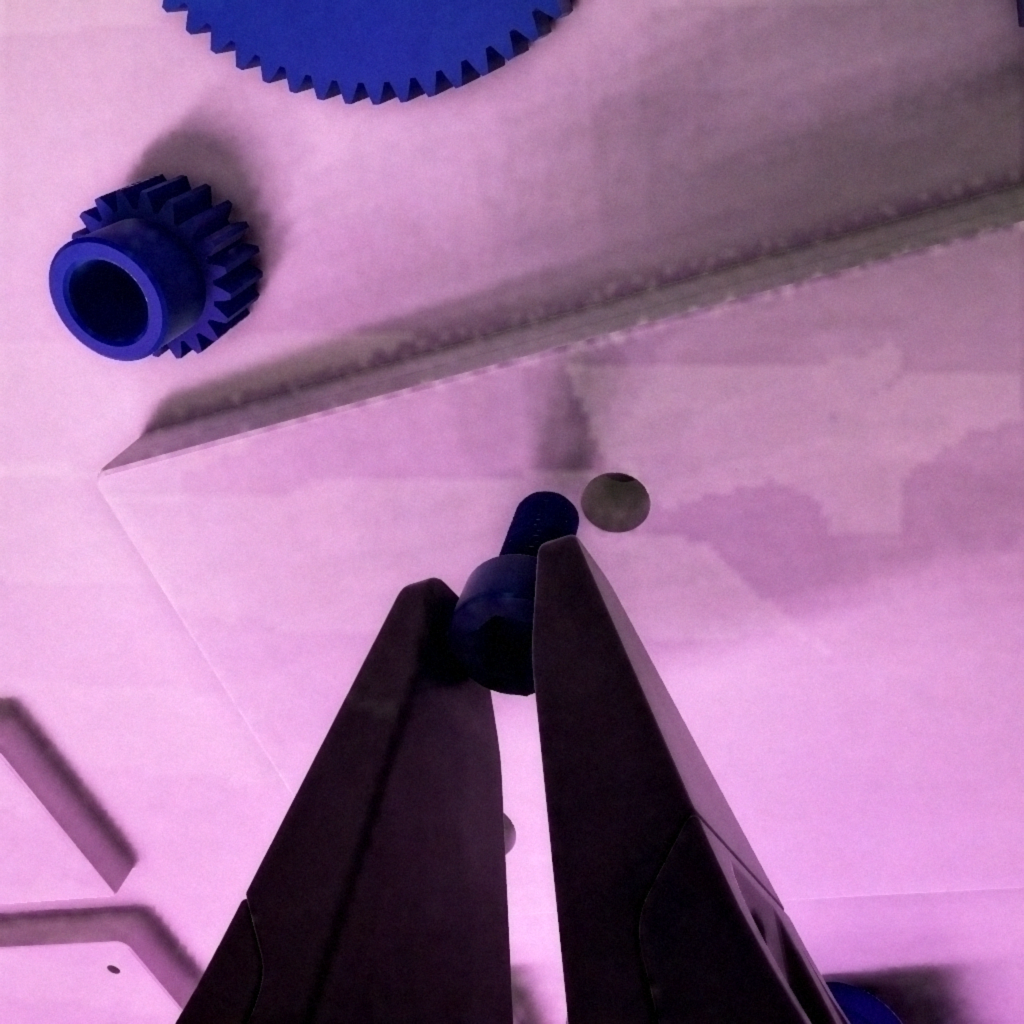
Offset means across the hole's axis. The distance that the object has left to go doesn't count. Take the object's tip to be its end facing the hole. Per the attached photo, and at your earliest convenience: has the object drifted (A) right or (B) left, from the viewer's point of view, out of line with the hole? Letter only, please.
B
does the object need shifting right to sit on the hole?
yes
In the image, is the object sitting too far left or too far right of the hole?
Left
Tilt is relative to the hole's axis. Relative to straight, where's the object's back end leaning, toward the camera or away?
It's leaning toward the camera.
